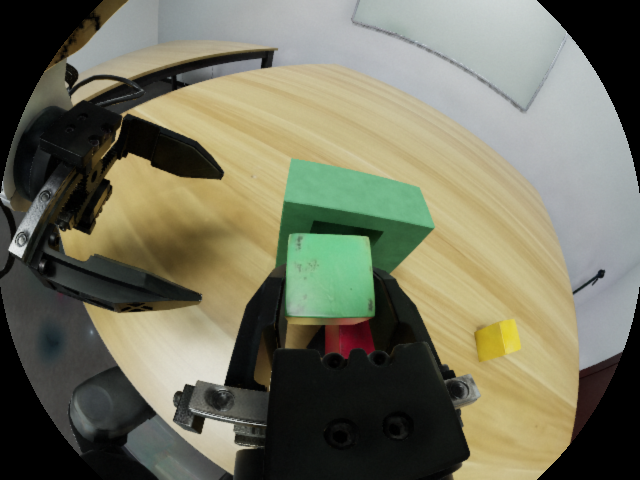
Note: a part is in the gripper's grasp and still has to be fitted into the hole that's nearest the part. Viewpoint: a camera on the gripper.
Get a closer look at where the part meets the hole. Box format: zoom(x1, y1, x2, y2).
zoom(220, 120, 440, 340)
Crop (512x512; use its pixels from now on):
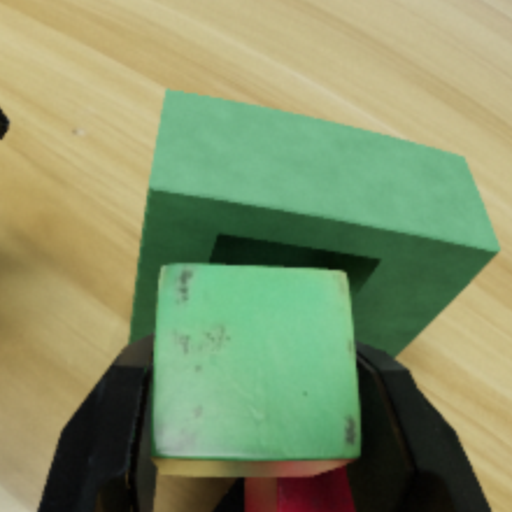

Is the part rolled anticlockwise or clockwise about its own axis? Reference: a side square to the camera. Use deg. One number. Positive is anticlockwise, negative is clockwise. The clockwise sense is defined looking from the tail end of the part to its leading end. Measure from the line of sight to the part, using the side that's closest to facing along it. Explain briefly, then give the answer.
Across its leading end, its midline runs from (162, 299) to (326, 305)
Square to the camera, that would run from (163, 303) to (327, 301)
So it's rolled about 7° clockwise
Final answer: -7

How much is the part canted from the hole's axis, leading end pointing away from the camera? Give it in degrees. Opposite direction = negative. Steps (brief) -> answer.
If it were straight, the part would be seen about 57° from end-on
It's seen about 66° from end-on
Its tail end leans 66 - 57 = 9° further from the camera, so its leading end points nearer to the camera
Final answer: -9

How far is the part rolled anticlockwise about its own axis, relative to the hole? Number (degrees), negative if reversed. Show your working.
Across its leading end, its midline runs from (162, 299) to (326, 305)
Matched to the hole, that would run from (162, 295) to (322, 309)
So it's rolled about 8° anticlockwise
Final answer: +8

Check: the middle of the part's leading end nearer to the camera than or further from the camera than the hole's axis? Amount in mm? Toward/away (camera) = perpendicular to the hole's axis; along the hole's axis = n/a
18.0 mm nearer

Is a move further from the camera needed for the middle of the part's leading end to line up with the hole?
Yes

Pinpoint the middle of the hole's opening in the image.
(279, 294)

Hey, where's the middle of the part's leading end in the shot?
(245, 303)

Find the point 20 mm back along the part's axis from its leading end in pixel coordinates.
(246, 384)

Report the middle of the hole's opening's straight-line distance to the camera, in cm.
14.6 cm

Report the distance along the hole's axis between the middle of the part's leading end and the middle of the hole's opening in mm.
14.2 mm

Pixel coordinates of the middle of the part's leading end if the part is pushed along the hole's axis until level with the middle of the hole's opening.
(245, 256)

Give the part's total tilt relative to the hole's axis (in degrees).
9
